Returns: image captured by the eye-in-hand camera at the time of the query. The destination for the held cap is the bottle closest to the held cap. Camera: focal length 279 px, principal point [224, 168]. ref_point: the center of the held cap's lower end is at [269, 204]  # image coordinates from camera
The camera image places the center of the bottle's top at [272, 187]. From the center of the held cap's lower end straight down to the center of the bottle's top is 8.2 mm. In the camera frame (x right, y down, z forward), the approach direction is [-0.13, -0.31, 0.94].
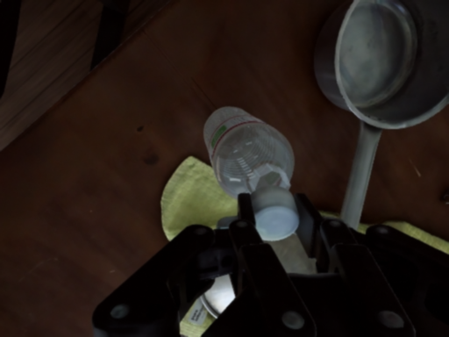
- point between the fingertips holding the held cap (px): [269, 207]
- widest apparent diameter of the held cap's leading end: 49 px
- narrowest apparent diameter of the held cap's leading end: 36 px
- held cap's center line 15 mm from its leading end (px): [273, 222]
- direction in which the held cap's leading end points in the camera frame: [-0.02, -0.56, 0.83]
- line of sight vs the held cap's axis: 42 deg
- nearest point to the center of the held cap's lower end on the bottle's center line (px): [276, 192]
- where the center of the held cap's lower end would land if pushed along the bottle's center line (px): [265, 198]
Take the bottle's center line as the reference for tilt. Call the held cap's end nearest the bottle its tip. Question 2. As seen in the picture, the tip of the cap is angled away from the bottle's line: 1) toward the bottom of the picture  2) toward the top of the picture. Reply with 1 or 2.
2
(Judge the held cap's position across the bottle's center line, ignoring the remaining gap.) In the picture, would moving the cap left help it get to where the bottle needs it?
No
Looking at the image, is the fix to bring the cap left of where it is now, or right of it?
The fix is to bring it right.
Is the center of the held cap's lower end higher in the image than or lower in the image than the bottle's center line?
lower
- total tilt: 17 deg
